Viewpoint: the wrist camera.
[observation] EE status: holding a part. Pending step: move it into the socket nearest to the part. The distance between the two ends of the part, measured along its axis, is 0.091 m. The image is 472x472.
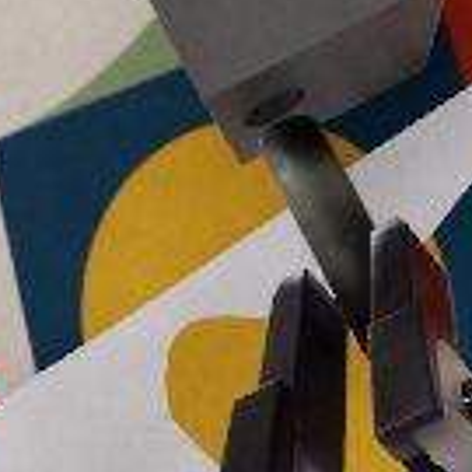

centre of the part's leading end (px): (281, 121)
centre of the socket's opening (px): (274, 108)
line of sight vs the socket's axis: 72 deg
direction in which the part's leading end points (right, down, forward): [-0.47, -0.86, 0.20]
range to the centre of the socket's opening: 17.6 cm
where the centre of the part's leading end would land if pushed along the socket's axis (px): (275, 110)
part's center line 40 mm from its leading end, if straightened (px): (365, 274)
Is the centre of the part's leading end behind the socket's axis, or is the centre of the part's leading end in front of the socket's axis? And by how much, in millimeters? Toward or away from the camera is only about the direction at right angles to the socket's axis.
Can't tell exactly from this view: probably between 2.0 mm in front and 10.0 mm behind. I'd look again from closer, or from another side.
